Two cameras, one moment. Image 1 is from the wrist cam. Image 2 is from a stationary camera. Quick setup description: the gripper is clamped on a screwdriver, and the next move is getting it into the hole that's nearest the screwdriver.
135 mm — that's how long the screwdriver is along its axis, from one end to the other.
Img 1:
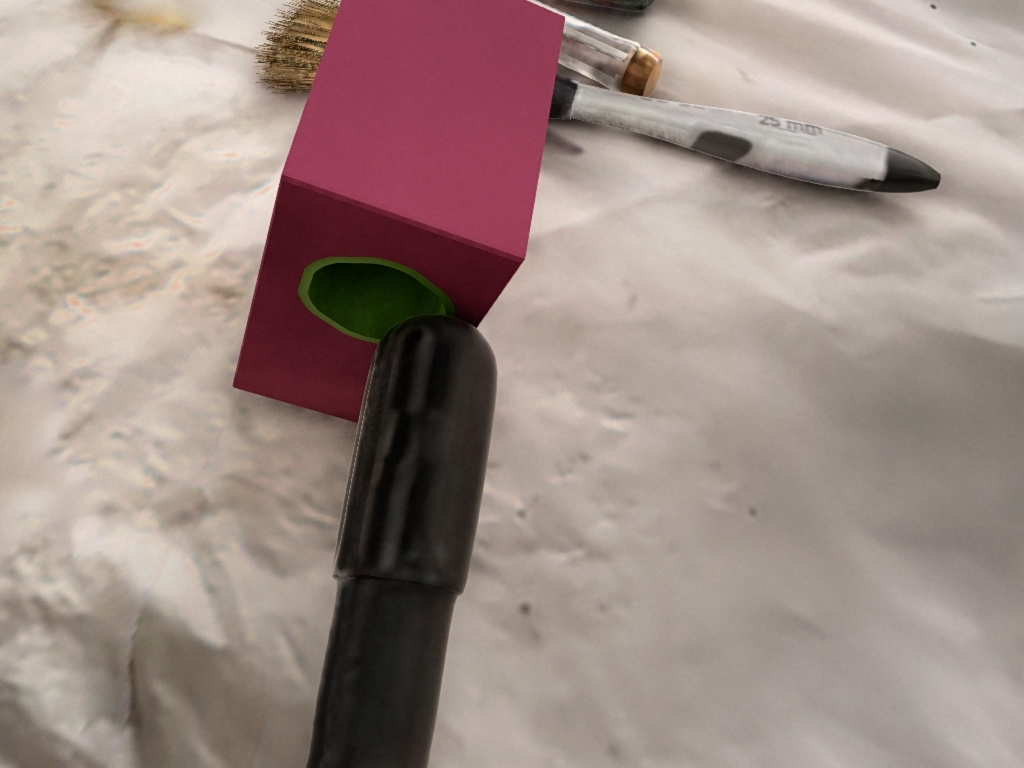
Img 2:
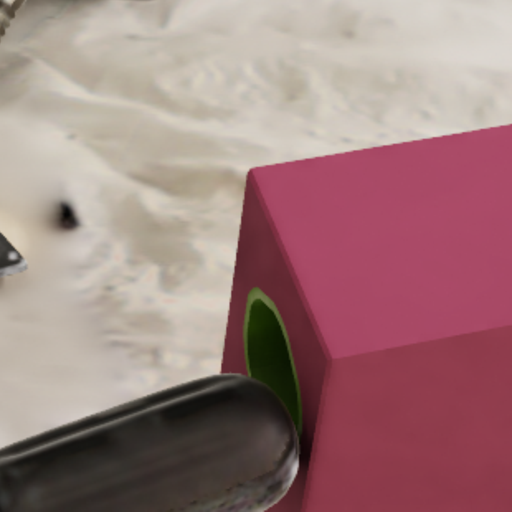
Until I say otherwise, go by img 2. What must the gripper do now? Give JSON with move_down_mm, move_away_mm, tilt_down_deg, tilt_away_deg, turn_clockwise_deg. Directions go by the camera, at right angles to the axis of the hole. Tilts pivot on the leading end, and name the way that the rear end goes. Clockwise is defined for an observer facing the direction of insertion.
{"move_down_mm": -7.1, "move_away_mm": 8.4, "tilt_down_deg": -9, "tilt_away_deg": -4, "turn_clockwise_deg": 0}
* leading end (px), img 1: (442, 323)
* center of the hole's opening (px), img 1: (376, 303)
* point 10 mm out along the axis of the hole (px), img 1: (363, 356)
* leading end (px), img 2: (288, 425)
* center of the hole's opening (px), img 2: (272, 376)
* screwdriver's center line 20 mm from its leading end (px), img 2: (153, 474)
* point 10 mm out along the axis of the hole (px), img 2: (204, 389)
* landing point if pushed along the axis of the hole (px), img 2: (297, 423)
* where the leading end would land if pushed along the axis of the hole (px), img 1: (443, 316)
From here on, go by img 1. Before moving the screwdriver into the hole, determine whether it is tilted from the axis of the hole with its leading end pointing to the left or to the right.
left
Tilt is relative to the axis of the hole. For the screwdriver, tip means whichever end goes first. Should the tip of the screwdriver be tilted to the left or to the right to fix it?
The tip should be tilted to the right.
